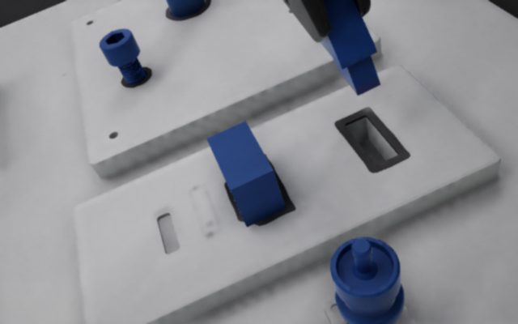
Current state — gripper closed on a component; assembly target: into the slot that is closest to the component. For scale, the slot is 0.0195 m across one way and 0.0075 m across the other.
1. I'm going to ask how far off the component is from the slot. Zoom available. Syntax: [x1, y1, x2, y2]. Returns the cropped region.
[220, 0, 490, 270]
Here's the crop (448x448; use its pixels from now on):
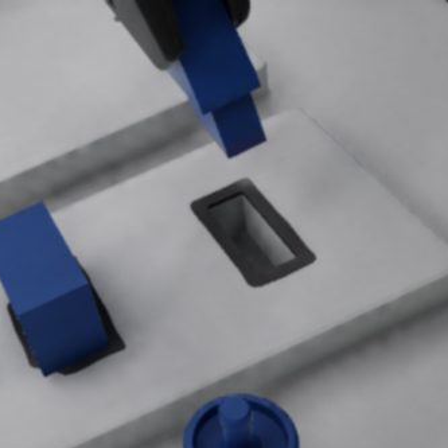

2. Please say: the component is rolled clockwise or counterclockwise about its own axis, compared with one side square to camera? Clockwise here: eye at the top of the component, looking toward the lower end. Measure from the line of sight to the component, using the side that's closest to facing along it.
counterclockwise

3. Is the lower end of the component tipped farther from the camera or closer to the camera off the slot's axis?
closer

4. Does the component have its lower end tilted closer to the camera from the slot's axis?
yes

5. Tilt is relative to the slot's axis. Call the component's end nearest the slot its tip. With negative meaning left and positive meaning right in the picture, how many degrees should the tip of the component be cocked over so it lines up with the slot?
-12°

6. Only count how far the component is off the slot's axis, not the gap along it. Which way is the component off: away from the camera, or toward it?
away

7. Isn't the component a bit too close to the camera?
No

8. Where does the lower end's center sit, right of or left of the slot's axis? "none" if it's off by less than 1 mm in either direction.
left

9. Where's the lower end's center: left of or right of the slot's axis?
left

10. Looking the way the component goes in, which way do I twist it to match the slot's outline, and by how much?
Counterclockwise, 6°

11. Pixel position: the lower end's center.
(228, 127)

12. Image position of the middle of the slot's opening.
(250, 230)

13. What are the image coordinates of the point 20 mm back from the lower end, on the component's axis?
(188, 21)

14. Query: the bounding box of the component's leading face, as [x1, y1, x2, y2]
[195, 99, 267, 159]

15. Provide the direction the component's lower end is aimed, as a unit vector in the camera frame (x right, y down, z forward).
[0.42, 0.73, 0.54]

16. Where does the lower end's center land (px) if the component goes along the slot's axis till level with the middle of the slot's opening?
(237, 198)

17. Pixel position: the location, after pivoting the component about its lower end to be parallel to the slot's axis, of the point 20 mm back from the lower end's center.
(217, 24)

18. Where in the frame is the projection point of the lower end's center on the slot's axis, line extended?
(243, 159)
